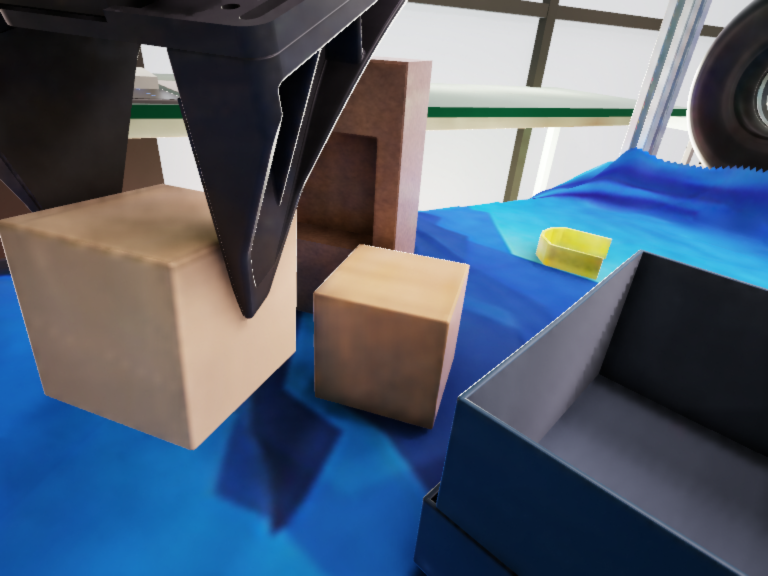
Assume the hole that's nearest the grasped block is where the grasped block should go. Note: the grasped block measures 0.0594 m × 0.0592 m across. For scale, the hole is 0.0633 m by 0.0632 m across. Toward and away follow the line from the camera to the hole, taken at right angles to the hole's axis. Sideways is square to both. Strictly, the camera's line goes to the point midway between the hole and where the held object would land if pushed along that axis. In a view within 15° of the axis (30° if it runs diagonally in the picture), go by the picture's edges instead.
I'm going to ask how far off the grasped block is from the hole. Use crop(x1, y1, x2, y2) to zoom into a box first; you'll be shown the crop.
crop(70, 0, 490, 420)
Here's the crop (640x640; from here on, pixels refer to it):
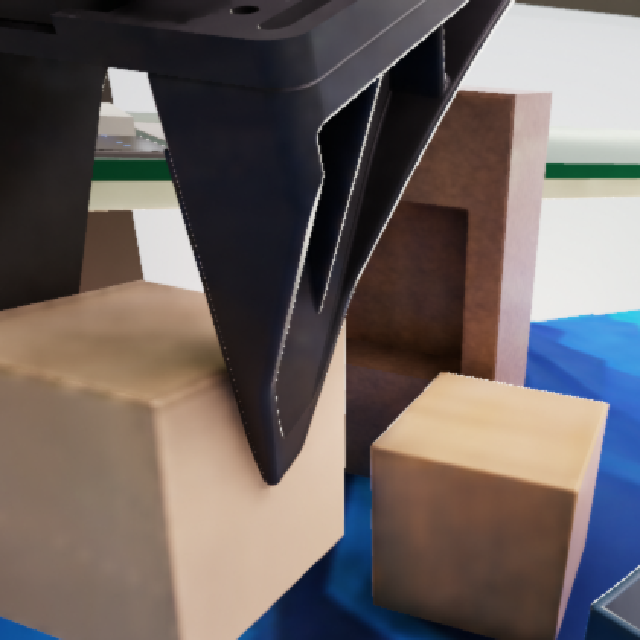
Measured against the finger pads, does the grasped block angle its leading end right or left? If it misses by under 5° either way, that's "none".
none
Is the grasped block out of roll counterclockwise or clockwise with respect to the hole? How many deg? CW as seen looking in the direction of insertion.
Clockwise, 0.4°
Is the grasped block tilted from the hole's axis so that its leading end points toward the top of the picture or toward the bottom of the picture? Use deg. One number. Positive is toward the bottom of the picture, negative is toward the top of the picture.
3.6
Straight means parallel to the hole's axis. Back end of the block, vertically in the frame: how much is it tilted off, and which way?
3.6°, up
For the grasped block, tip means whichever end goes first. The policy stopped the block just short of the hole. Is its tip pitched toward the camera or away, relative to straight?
Its tip is pitched away from the camera.
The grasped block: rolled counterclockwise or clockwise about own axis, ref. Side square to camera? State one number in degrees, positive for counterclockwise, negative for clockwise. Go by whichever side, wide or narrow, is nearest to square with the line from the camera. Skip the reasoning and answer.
-34.6
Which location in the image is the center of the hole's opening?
[382, 289]
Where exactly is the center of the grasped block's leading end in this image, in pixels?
[245, 410]
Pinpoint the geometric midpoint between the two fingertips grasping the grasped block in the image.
[155, 429]
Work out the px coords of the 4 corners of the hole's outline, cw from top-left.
[299, 187], [468, 209], [460, 386], [310, 356]
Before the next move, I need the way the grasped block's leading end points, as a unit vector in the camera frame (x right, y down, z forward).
[0.33, -0.37, 0.87]
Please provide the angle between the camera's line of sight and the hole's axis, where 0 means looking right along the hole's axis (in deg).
31.3°
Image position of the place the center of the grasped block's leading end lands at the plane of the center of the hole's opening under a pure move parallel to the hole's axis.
[391, 315]
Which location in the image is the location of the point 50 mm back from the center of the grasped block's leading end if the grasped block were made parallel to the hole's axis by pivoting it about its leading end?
[90, 511]
